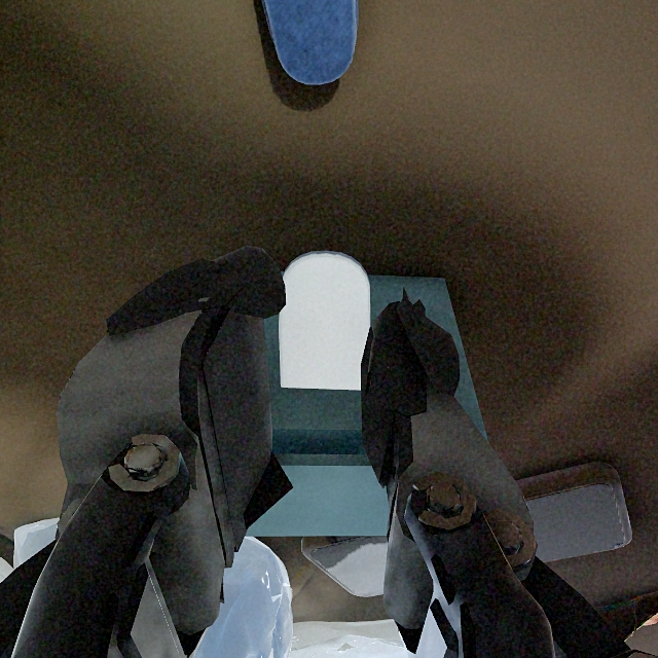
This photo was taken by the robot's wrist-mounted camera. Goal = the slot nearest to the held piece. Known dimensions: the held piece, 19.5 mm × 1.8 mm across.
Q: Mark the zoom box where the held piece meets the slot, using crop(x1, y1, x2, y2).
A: crop(190, 210, 500, 520)
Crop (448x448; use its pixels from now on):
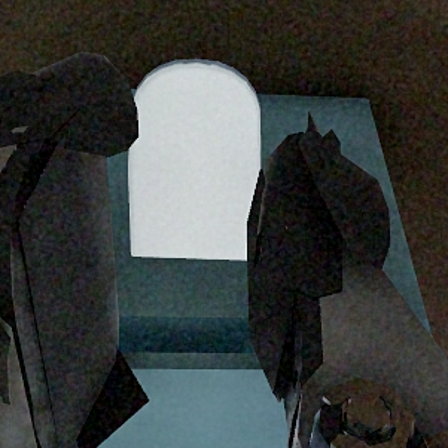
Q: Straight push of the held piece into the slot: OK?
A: Not yet. Swing the held piece's tail end 4.8° right and 3.9° toward the camera, pivoting on its leading end. Turn it 4.8° counterclockwise, as seen from its tail end. Then push it straight in.
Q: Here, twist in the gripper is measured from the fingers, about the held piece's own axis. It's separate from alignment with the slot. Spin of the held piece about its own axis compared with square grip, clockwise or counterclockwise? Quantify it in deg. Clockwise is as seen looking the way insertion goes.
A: Counterclockwise, 0.5°
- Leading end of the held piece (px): [192, 255]
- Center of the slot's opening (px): [183, 334]
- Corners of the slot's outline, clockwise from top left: [111, 316], [251, 317], [255, 353], [111, 352]
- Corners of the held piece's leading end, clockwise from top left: [131, 249], [254, 253], [254, 261], [131, 257]
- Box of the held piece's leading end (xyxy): [131, 249, 254, 261]
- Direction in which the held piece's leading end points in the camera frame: [-0.02, 0.75, 0.66]
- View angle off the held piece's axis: 43.2°
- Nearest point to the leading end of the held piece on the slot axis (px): [194, 254]
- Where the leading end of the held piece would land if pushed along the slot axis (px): [181, 335]
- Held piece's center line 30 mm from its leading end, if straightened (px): [212, 115]
